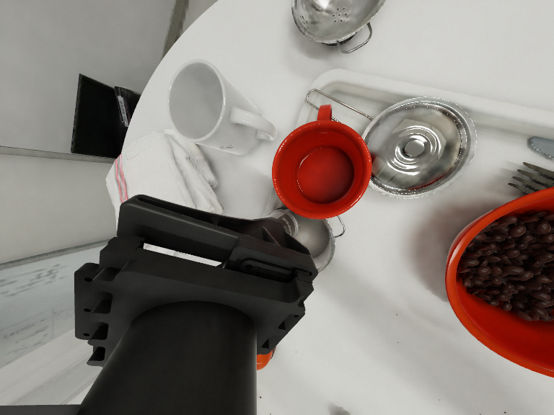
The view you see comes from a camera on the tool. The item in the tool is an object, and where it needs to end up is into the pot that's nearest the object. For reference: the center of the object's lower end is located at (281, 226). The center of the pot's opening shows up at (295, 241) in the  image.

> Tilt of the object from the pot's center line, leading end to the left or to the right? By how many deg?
5° right

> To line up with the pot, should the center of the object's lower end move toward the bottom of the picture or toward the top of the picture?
Down

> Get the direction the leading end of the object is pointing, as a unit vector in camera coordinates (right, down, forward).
[0.42, -0.18, 0.89]

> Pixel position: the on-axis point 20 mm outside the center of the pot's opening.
(291, 247)

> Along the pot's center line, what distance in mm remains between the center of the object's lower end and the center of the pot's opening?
Can't tell exactly at this size: about 0 to 16 mm. A closer look would settle it.

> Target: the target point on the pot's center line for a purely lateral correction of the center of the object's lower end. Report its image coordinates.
(294, 242)

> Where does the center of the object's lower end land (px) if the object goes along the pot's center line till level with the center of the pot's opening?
(283, 225)
